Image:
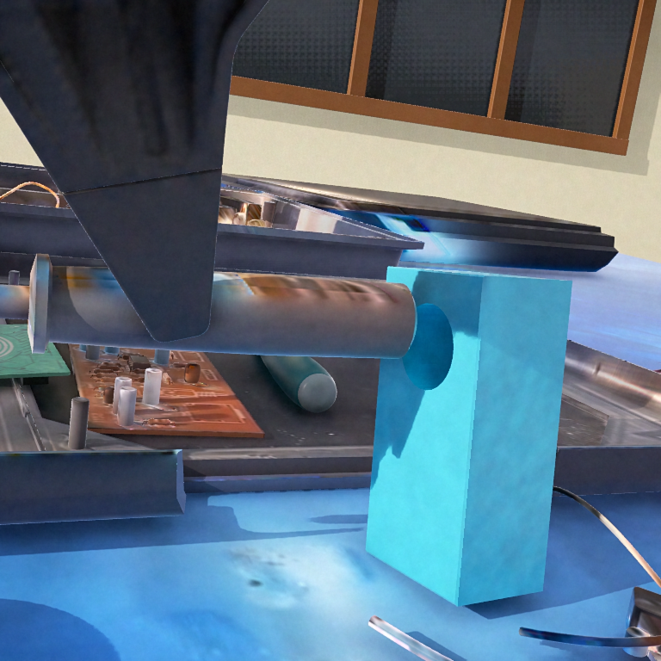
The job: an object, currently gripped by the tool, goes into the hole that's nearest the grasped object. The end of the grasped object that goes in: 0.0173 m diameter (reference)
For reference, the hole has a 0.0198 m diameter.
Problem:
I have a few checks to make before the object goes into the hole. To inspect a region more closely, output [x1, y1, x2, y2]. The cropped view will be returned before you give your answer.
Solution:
[190, 130, 540, 480]
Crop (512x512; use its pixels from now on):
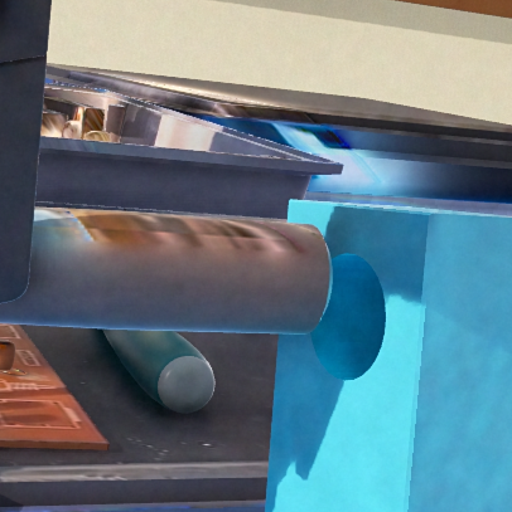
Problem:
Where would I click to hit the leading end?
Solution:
[315, 279]
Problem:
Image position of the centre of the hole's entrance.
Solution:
[345, 316]
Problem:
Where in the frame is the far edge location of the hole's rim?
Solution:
[309, 315]
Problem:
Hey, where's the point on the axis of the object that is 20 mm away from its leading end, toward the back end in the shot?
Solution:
[193, 273]
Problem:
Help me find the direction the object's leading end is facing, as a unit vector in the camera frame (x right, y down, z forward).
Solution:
[0.94, 0.04, 0.33]
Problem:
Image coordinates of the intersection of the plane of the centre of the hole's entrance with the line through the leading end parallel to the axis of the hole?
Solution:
[339, 280]
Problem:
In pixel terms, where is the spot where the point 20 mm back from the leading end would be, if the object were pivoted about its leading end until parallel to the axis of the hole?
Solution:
[204, 276]
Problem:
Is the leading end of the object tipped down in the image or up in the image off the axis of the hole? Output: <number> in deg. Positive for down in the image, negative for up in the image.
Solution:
1
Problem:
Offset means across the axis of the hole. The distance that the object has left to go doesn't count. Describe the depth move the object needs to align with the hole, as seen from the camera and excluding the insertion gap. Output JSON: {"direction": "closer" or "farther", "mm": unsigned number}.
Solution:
{"direction": "closer", "mm": 1.7}
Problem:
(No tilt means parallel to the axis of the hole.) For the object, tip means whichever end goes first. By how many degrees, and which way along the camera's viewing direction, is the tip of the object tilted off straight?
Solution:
12° toward the camera
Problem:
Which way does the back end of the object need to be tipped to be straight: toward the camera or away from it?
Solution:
The back end needs to be tipped toward the camera.
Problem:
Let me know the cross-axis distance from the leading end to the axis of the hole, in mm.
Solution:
6.0 mm
